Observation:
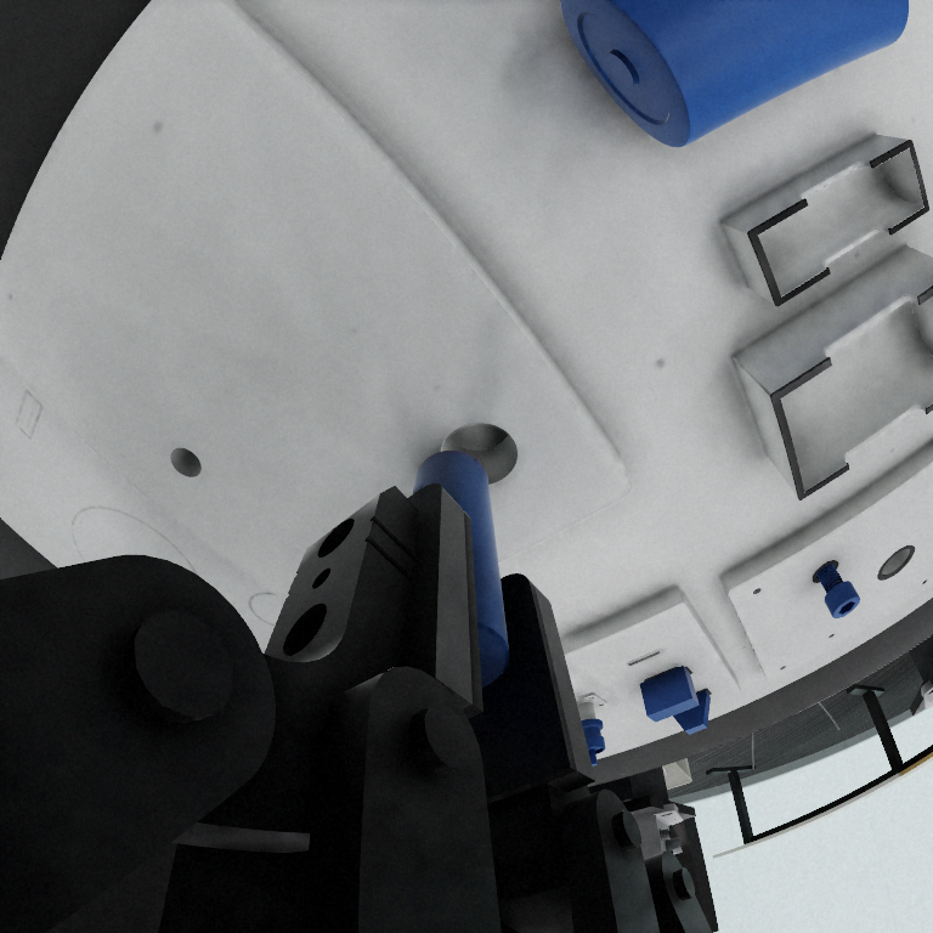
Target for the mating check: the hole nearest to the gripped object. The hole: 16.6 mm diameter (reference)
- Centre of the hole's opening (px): (479, 456)
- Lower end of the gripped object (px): (451, 482)
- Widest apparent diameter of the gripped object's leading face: 73 px
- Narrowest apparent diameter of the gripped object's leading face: 64 px
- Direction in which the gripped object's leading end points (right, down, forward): [-0.02, -0.45, 0.89]
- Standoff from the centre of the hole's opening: 4.4 mm
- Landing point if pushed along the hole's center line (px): (451, 470)
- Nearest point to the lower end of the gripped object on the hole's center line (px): (479, 468)
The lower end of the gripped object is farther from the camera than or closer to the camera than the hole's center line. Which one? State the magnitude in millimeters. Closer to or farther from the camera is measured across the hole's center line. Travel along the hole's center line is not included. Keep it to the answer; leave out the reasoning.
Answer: 3.9 mm farther
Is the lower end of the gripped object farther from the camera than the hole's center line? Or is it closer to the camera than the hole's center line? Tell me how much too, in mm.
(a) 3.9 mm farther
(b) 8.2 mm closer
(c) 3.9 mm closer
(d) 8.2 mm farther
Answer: a
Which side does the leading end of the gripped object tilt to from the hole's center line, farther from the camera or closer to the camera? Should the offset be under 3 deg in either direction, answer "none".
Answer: Farther
